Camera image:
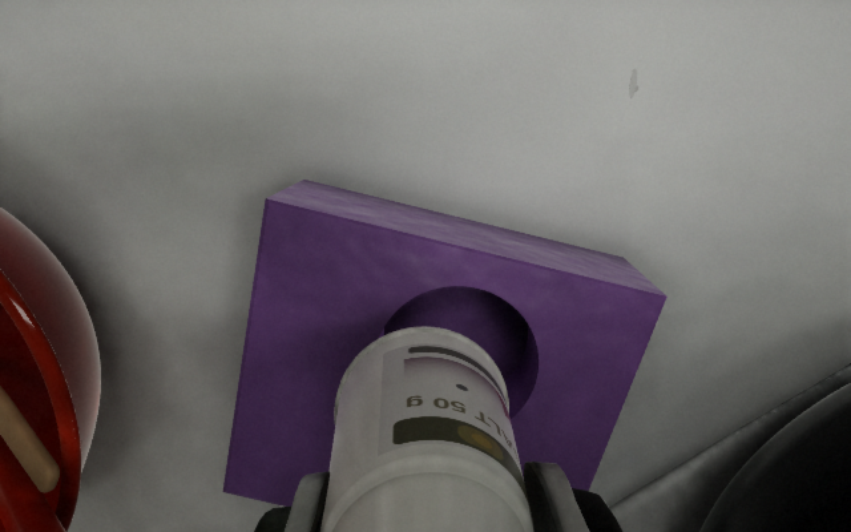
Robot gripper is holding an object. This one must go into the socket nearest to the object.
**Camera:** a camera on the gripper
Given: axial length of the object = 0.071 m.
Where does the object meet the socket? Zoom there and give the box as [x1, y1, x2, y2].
[260, 82, 710, 532]
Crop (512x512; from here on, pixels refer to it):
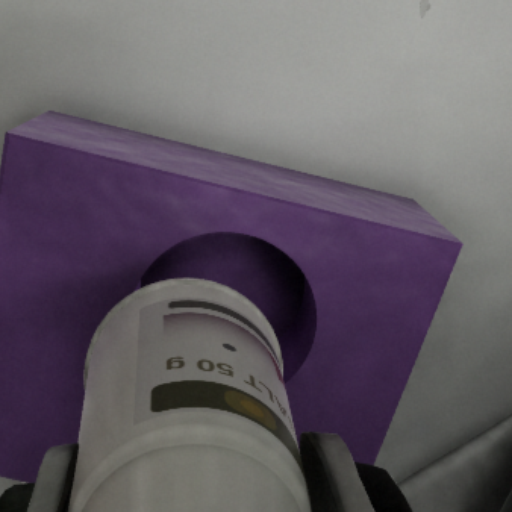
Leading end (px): (183, 372)
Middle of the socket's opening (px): (222, 322)
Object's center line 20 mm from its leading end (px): (184, 420)
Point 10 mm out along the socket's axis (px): (222, 343)
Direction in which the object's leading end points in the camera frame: [-0.02, -0.21, 0.98]
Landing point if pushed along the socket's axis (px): (187, 339)

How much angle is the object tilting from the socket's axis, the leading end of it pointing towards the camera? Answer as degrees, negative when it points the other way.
-5

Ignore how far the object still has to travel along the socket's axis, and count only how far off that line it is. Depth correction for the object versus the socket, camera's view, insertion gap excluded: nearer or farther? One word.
nearer

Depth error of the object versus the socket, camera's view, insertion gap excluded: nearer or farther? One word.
farther

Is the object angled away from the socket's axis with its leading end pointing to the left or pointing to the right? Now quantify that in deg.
4 deg left
